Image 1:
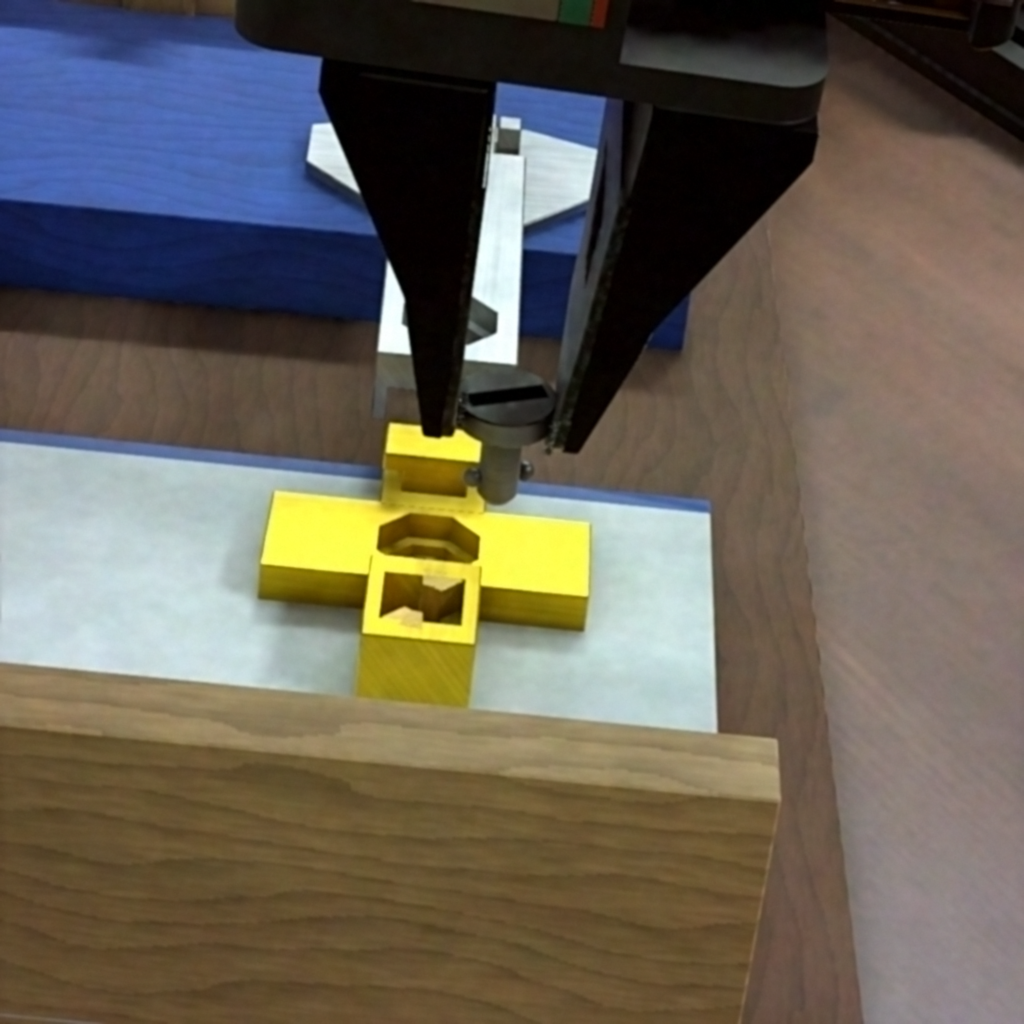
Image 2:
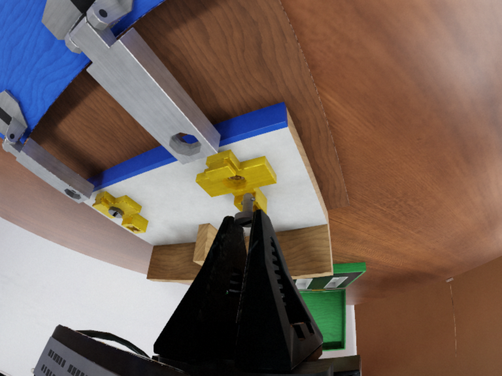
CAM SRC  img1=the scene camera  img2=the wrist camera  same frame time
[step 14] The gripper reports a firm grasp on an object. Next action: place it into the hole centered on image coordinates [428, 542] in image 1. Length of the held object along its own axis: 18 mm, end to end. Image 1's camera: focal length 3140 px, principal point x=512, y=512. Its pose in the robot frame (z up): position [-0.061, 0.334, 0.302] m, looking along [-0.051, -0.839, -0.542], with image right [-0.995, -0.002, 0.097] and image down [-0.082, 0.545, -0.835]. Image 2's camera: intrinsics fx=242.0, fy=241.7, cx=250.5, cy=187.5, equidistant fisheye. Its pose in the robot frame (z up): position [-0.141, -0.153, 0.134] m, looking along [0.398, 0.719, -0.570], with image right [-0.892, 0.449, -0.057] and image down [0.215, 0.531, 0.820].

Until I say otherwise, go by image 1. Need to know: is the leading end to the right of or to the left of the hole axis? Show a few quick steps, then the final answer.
Leading end at x=496, y=498, hole at x=428, y=542
Gap along the axis ≈ 9.9 mm
Pushed straight in, it lands at x=489, y=554
Its miss has a component of 62.1 px to the right
Scale that way ≈ 6.8 px/mm
Offset = 62.1 / 6.8 = 9.1 mm
So: Right
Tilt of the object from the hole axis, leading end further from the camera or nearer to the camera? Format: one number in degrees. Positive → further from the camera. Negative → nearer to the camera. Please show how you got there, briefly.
If it were straight, the object would be seen about 57° from end-on
It's seen about 53° from end-on
Its rear end leans 57 - 53 = 4° nearer to the camera, so its leading end points further from the camera
So: 4
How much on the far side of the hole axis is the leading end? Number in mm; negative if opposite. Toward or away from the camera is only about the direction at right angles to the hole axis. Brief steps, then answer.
Image 1: leading end at x=496, y=498, hole at x=428, y=542
Image 2: leading end at x=248, y=194, hole at x=235, y=182
Let g be the gap along the axis, d the offset away from image 1's camera, and s the offset to the right in image 1
s ≈ 9.1 mm
In image 1 it looks 7.4 mm out along the axis: 0.83 g + 0.55 d - 0.01 s = 7.4
In image 2 it looks 6.0 mm out along the axis: 0.81 g - 0.5 d - 0.3 s = 6.0
Solving: g = 9.9 mm, d = -1.4 mm
So: -1.4
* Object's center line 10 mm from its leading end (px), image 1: x=501, y=442
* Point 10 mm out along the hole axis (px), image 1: x=434, y=485
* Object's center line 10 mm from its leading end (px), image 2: x=247, y=209
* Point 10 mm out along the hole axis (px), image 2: x=233, y=195
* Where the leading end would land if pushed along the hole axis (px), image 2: x=249, y=180
